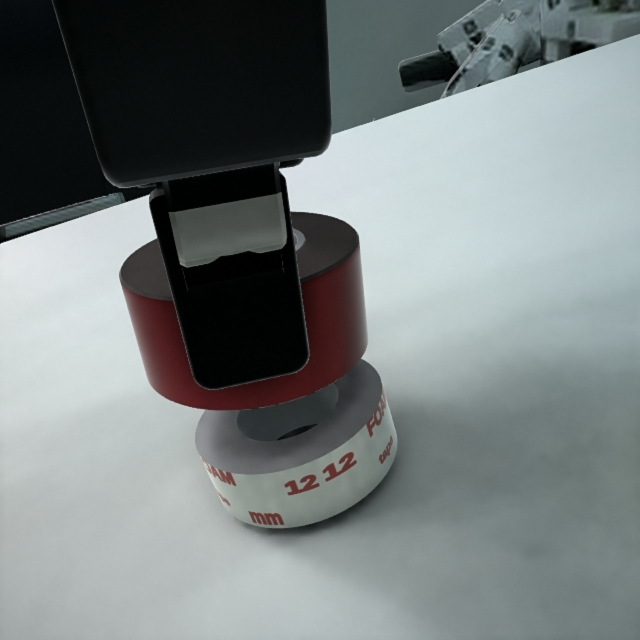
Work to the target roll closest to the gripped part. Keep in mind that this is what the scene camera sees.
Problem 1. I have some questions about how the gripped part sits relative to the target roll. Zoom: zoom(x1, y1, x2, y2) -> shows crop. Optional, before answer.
zoom(90, 200, 440, 550)
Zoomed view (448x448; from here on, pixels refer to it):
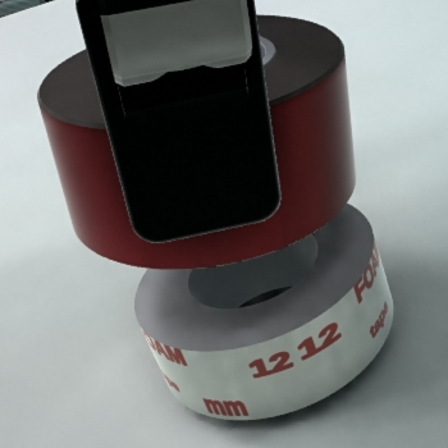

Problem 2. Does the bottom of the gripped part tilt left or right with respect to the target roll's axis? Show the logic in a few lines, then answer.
Bottom at [215, 188]
10 mm back along its center line: [206, 140]
If it were straight, that would be at [197, 141]
The difference has a component of 9.0 px right
At about 5.54 px/mm, that's 9.0 / 5.54 = 1.6 mm
Its rear end leans asin(1.6 / 10) = 9° that way, so its bottom points left
=> left

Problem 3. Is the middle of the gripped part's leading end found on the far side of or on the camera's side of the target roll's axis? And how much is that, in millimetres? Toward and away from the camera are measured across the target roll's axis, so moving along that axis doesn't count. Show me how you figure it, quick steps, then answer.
Bottom at [215, 188], target roll at [252, 263]
Gap along the axis ≈ 12.9 mm
Pushed straight on, it lands at [236, 243]
Its miss has a component of 24.3 px away from the camera
Scale that way ≈ 2.77 px/mm
Offset = 24.3 / 2.77 = 8.8 mm
=> far side, 8.8 mm
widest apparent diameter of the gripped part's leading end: 288 px
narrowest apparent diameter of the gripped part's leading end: 135 px
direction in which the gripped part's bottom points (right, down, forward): [0.11, 0.89, 0.44]
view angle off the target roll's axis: 58°
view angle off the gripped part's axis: 62°
